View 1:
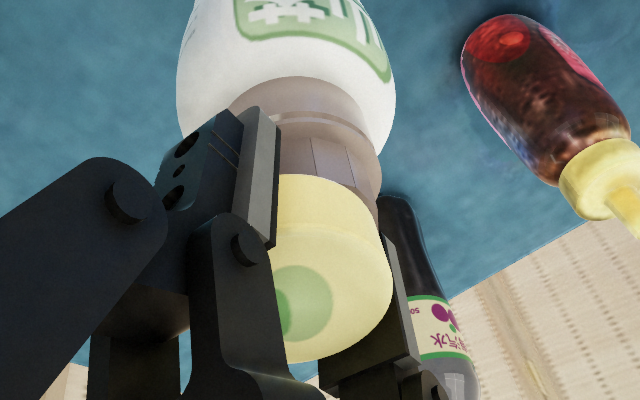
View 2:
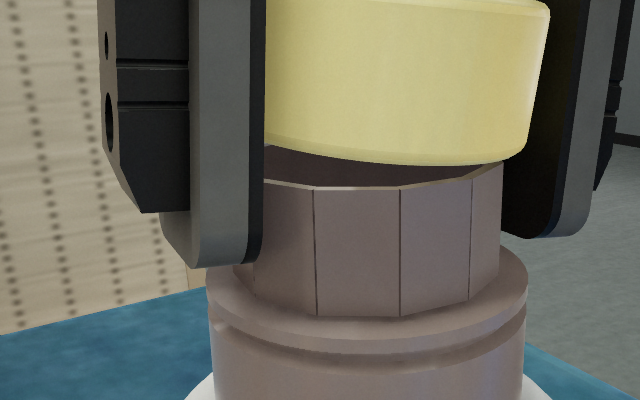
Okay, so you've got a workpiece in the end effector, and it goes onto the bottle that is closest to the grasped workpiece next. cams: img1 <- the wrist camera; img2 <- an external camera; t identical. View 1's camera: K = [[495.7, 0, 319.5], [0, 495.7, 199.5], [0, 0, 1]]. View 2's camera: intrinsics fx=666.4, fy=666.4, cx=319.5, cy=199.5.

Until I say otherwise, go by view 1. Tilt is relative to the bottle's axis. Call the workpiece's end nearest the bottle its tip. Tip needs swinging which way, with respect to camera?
Toward the camera.
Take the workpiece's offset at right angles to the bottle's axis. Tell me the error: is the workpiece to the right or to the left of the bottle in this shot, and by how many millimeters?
To the left, 4.5 millimeters
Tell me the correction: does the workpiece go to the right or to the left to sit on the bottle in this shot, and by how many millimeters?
To the right, 4.5 millimeters
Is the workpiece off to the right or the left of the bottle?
It's off to the left.
